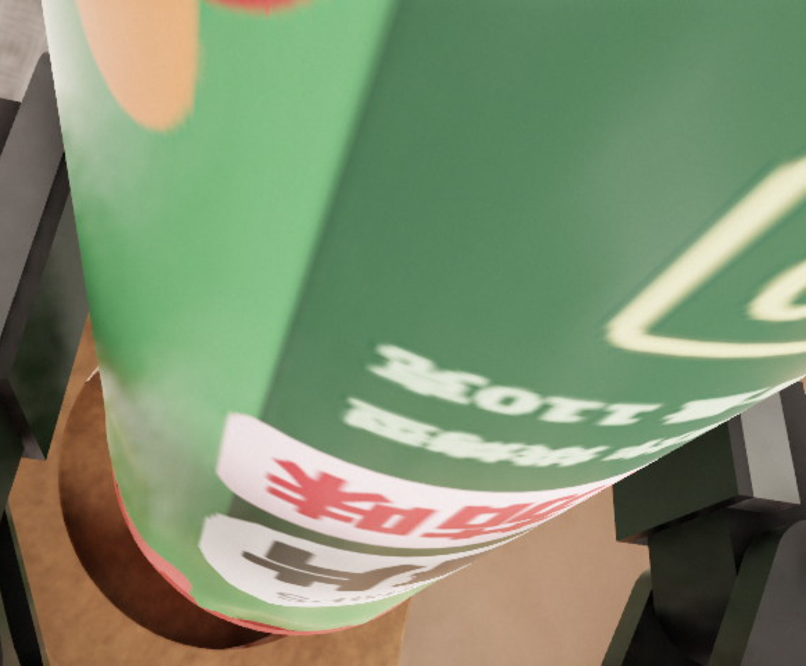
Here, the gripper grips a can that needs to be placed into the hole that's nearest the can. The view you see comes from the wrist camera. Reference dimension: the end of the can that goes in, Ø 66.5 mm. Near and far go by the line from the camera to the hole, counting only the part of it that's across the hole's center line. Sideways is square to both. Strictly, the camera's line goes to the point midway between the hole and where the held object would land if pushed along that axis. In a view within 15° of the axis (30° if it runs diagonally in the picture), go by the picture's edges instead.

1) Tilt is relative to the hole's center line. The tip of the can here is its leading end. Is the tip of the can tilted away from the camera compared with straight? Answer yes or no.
yes

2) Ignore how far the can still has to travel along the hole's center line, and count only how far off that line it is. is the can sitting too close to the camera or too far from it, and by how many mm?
too far from the camera, 4 mm

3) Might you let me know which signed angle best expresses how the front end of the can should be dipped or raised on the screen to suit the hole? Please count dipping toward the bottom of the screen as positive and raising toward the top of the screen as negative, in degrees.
-13°
